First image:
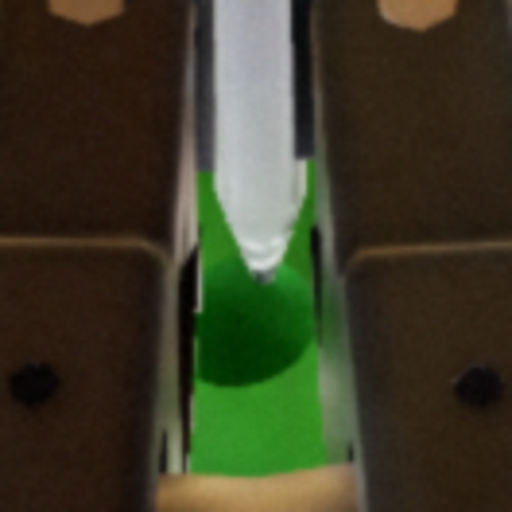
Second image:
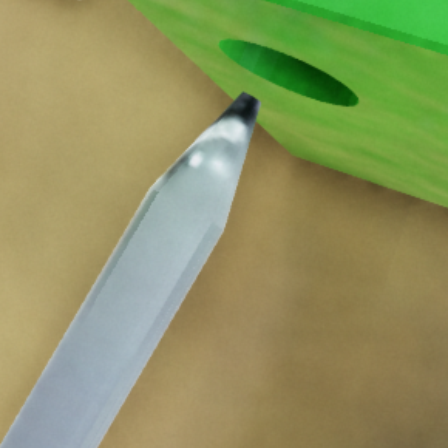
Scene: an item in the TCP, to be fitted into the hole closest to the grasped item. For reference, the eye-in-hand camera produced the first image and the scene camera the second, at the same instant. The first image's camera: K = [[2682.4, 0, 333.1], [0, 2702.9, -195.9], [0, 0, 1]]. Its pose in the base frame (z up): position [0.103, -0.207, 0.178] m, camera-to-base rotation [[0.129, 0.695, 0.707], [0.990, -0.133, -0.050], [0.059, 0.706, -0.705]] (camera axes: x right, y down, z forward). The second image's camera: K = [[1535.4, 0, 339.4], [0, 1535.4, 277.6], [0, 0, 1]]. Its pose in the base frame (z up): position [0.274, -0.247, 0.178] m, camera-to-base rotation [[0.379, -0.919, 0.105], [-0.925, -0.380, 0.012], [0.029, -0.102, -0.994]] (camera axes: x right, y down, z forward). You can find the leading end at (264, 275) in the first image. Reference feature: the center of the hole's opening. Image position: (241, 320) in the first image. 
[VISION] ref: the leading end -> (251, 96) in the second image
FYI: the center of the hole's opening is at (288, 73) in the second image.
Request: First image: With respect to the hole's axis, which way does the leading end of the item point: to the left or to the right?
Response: left
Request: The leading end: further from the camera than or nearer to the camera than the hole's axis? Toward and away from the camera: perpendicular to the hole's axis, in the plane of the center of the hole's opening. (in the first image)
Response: further
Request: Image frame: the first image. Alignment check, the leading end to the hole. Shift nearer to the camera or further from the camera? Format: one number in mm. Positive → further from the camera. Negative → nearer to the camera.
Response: -2
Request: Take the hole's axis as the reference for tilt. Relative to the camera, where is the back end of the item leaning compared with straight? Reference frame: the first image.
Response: Away from the camera
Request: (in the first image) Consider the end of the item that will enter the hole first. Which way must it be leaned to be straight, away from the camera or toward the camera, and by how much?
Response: Away from the camera, 2.7°
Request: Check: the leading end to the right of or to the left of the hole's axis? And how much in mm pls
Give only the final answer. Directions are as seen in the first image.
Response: right, 3 mm
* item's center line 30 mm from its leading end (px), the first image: (254, 40)
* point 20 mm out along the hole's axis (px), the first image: (205, 187)
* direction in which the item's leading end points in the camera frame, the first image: [0.01, 0.75, 0.66]
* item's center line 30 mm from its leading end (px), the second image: (90, 380)
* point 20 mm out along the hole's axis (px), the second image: (203, 275)
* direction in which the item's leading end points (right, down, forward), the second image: [0.49, -0.87, 0.03]
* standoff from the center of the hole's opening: 3 mm
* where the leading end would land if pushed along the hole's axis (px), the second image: (263, 69)
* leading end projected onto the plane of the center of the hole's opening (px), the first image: (268, 293)
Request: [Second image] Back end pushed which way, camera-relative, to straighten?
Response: Toward the camera.
